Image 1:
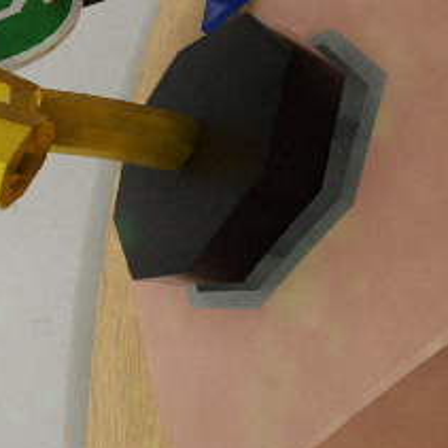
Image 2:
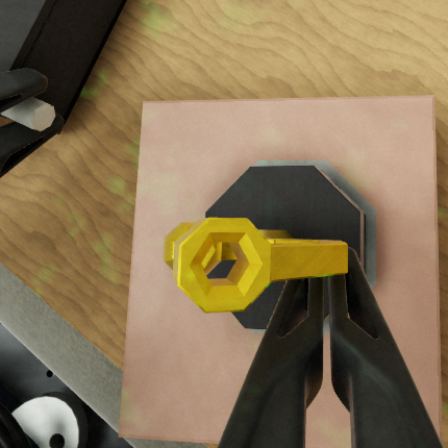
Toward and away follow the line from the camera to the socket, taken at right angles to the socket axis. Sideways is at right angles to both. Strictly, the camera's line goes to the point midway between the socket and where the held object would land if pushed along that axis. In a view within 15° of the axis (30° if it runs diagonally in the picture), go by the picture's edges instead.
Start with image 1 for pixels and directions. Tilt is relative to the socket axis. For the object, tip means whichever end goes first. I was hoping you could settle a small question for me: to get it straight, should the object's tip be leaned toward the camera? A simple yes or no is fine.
Yes
